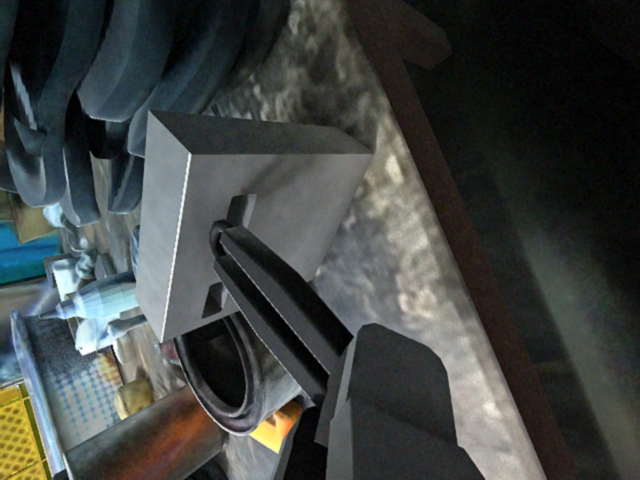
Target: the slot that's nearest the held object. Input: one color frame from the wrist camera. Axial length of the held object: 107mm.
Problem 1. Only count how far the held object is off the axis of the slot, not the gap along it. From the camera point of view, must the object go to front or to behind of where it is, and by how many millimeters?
To behind, 7.9 mm
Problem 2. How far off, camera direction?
7.9 mm too close to the camera.
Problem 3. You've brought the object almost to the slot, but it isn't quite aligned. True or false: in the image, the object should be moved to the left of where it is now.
False
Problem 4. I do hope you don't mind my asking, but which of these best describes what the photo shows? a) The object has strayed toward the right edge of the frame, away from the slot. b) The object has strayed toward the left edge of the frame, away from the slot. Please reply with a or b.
b
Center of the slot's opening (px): x=238, y=220
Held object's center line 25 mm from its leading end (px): x=256, y=280
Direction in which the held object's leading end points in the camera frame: [-0.66, -0.61, 0.44]
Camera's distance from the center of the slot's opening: 11.5 cm
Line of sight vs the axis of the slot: 51 deg
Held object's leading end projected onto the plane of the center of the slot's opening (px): x=208, y=224
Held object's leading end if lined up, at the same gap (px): x=241, y=224
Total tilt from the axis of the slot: 0 deg
